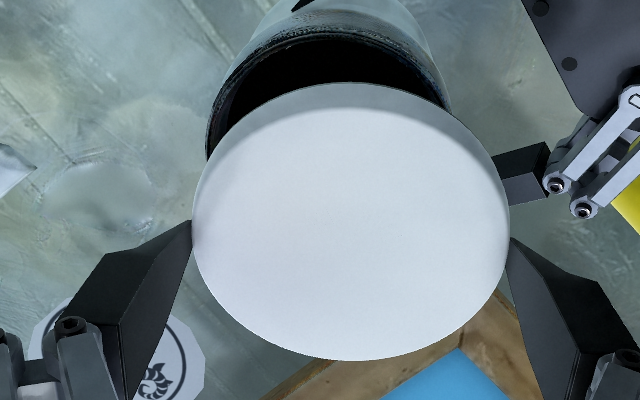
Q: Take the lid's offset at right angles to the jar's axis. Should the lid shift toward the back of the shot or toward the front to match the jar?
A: Toward the front
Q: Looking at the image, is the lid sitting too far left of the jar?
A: No
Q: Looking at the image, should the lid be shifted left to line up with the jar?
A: Yes
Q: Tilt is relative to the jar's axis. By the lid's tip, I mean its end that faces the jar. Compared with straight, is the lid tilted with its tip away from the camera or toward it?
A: It's tilted with its tip toward the camera.
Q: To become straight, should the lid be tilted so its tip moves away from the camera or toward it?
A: It should be tilted so its tip moves away from the camera.
